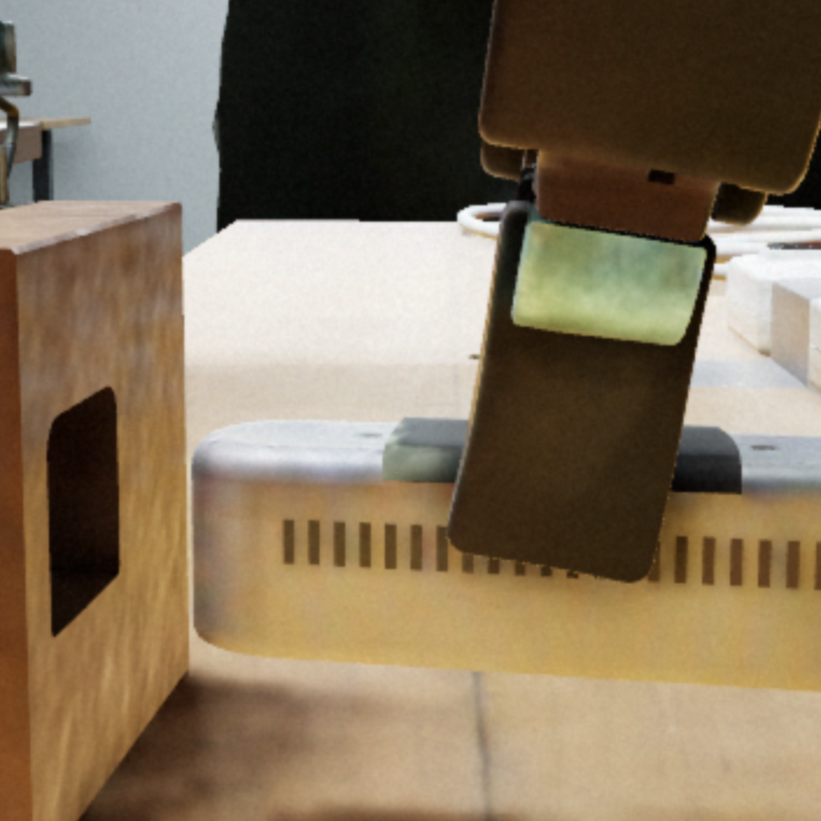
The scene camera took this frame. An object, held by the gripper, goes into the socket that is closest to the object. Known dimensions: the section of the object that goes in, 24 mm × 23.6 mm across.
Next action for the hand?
Move the object 2.5 mm up in the image and 0.8 mm away from the camera. Then guide it straight in.
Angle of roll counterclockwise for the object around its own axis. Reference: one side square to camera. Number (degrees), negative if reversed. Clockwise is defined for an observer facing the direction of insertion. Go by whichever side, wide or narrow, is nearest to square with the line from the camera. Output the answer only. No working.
15
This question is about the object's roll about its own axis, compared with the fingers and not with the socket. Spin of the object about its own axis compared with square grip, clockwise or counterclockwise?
clockwise
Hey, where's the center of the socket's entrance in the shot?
(85, 503)
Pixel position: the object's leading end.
(195, 530)
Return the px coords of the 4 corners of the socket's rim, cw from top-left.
(45, 422), (116, 380), (120, 573), (51, 642)
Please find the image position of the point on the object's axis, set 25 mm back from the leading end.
(400, 539)
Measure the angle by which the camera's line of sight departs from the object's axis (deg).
76
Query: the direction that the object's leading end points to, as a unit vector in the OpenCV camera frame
[-0.98, -0.01, 0.20]
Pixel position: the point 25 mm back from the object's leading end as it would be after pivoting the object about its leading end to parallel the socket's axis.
(399, 541)
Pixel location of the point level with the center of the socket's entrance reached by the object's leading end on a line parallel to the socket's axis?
(82, 523)
